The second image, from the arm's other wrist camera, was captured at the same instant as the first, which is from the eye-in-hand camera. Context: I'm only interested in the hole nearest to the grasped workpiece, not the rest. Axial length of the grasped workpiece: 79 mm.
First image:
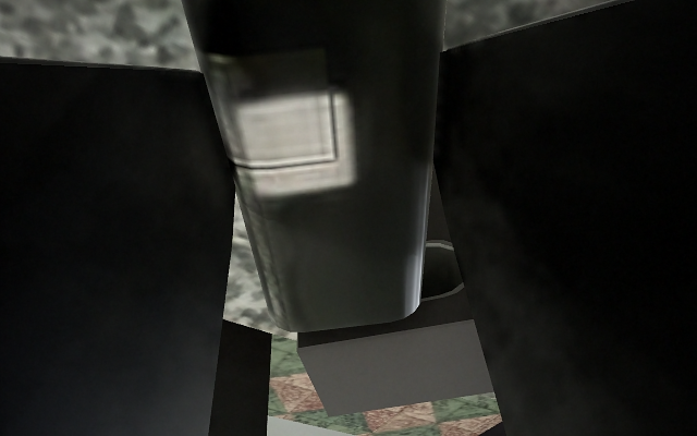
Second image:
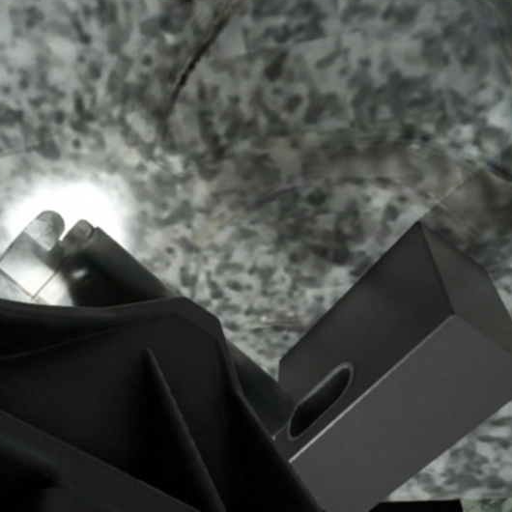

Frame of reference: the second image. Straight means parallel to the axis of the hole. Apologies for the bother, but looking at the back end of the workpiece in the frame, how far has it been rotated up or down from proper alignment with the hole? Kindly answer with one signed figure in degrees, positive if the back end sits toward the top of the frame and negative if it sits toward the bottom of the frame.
+6.1°

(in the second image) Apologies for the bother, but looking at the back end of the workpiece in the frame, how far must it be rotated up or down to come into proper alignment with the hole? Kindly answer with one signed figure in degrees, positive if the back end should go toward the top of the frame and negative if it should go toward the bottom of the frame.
-6.1°

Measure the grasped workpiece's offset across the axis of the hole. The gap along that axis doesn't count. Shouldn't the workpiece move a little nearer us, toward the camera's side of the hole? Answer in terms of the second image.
No

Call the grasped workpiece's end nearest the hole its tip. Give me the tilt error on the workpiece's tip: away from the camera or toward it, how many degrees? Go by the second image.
Away from the camera, 5.2°

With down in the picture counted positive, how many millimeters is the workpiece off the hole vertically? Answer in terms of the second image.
14.3 mm

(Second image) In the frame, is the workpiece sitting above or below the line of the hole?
Below
